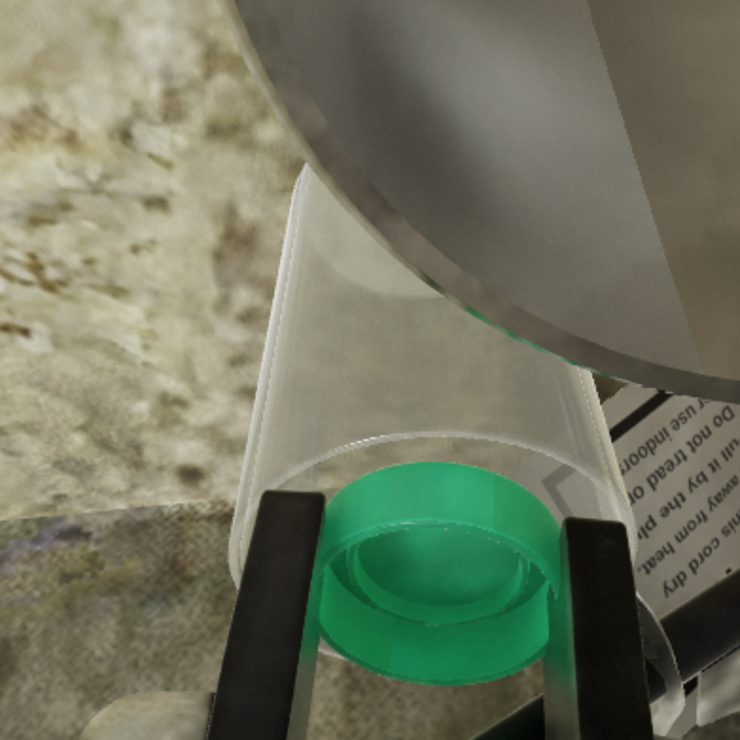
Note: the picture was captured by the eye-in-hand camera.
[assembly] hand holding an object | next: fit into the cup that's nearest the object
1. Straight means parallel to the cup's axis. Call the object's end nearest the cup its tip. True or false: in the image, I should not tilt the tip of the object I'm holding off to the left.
False
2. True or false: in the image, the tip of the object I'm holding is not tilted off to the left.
True
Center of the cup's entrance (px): (433, 564)
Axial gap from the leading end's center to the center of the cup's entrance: 5 mm
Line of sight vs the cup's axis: 56°
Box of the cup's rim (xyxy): [239, 439, 625, 664]
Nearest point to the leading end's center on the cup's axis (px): (434, 595)
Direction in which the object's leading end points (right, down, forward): [0.07, -0.60, 0.79]
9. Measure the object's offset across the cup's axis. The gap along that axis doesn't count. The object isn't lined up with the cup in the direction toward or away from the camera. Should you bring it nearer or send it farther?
Farther
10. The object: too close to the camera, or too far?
Too close
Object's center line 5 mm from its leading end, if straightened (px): (440, 580)
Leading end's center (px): (438, 545)
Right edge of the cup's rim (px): (626, 554)
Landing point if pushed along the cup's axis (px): (437, 513)
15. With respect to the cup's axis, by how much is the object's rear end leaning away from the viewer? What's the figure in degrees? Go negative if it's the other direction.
-5
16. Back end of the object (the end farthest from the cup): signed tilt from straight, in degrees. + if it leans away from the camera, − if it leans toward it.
-5°
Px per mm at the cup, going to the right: 7.7
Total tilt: 7°
